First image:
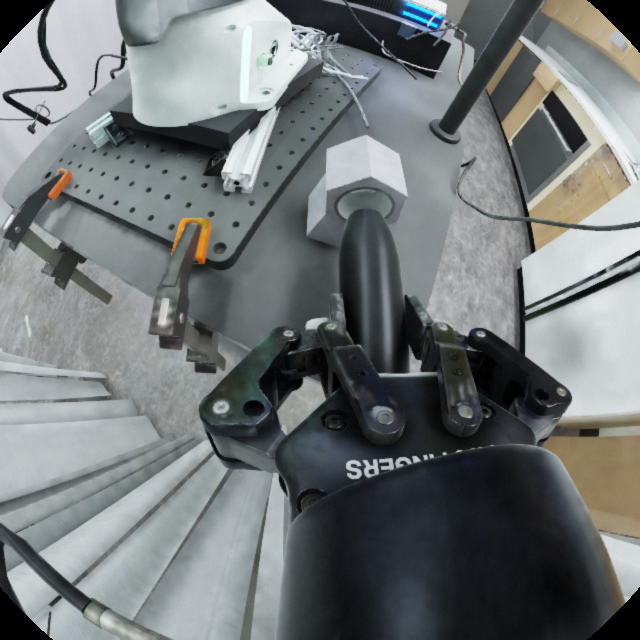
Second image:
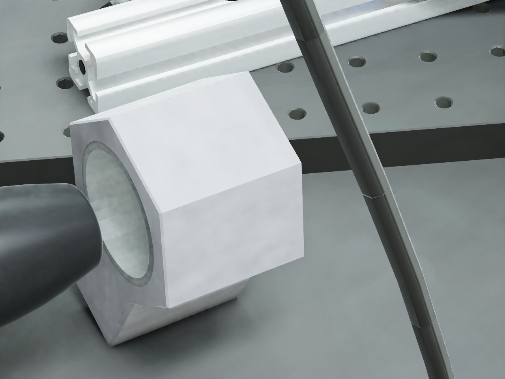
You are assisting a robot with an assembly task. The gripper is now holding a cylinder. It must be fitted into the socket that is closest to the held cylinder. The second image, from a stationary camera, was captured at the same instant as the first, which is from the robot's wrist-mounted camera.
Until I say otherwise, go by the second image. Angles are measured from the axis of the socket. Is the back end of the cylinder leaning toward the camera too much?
Yes
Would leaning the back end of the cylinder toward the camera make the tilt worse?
Yes
